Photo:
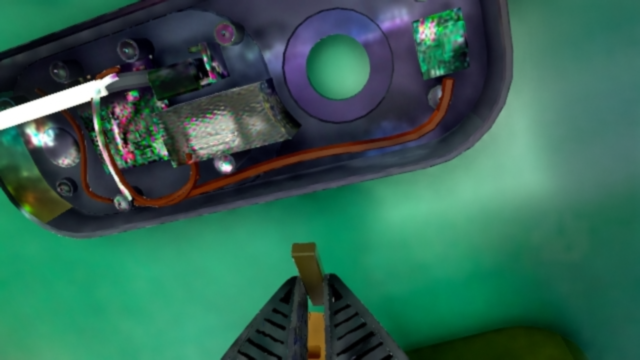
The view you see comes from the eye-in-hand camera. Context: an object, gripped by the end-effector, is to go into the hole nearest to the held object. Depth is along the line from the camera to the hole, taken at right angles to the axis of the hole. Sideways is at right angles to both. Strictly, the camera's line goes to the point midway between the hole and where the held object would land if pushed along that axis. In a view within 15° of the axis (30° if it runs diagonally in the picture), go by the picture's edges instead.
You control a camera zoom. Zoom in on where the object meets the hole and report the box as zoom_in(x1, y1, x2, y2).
zoom_in(260, 190, 430, 360)
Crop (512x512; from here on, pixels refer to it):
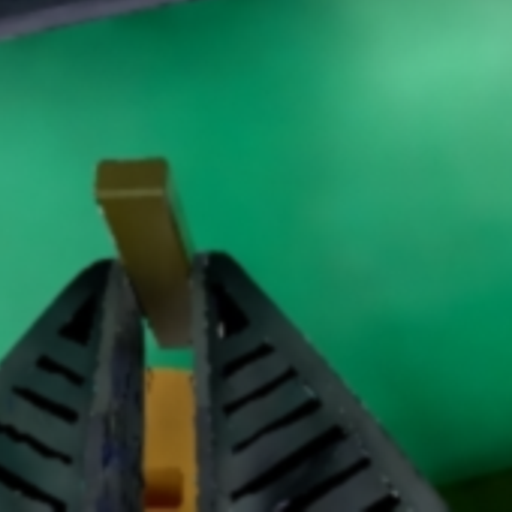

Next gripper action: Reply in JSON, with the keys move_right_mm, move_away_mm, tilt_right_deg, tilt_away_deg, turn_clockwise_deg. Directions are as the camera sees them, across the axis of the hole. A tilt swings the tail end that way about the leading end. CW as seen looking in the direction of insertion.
{"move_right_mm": -10.1, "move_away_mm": -3.2, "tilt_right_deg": -1, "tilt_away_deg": -1, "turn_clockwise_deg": 0}

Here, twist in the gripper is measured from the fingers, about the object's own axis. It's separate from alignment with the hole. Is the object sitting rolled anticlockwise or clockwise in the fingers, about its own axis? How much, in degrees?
3° clockwise

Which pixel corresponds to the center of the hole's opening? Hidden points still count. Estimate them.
[152, 488]

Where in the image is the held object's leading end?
[187, 333]

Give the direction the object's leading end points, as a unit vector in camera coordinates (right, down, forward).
[0.16, 0.65, 0.74]

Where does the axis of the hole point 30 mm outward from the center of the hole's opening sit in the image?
[92, 386]

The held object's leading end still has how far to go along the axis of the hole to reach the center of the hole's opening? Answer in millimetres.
23.3 mm

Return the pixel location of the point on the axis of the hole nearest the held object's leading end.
[108, 412]

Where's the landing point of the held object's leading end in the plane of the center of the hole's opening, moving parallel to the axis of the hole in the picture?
[220, 417]

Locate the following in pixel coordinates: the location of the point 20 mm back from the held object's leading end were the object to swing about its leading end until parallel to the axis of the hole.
[149, 239]
